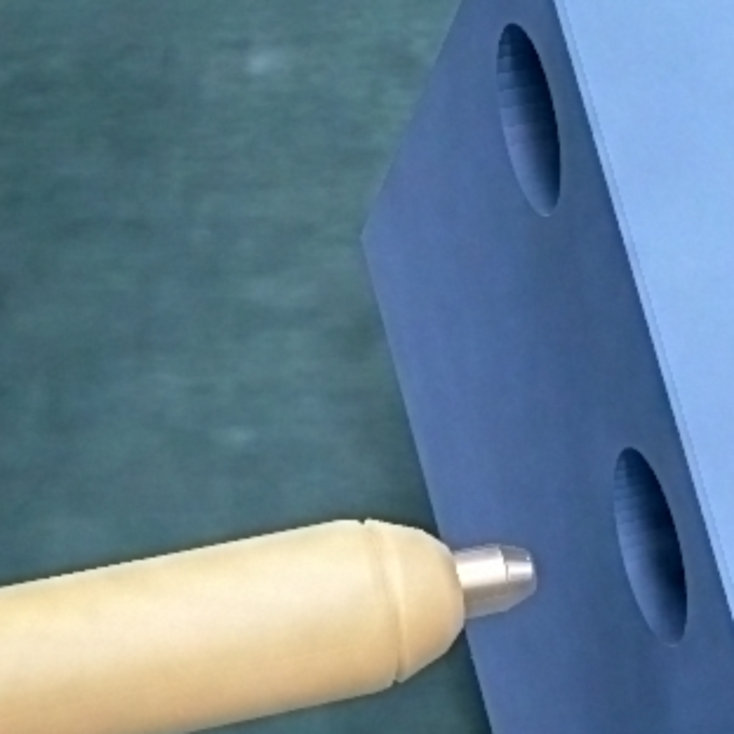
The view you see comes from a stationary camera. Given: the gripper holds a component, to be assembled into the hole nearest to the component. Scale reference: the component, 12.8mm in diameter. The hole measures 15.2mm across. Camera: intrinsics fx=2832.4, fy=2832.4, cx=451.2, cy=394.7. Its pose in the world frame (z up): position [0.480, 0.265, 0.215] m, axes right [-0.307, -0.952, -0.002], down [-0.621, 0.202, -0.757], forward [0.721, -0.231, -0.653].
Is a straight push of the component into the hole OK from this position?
Yes. It's lined up and straight, so slide it straight in.
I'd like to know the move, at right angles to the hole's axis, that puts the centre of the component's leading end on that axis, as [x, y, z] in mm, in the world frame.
[0.1, 0.0, -0.5]
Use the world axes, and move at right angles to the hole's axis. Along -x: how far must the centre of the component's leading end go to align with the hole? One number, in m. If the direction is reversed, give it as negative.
-0.0001
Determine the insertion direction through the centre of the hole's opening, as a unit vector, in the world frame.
[0.00, -1.00, 0.00]
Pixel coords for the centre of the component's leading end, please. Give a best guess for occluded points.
[531, 570]
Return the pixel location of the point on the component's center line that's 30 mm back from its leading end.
[134, 652]
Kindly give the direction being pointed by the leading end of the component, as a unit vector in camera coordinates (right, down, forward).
[0.95, -0.18, 0.24]
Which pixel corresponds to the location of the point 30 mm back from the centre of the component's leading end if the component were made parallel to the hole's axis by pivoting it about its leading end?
[135, 661]
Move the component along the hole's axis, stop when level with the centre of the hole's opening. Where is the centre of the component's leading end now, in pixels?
[650, 543]
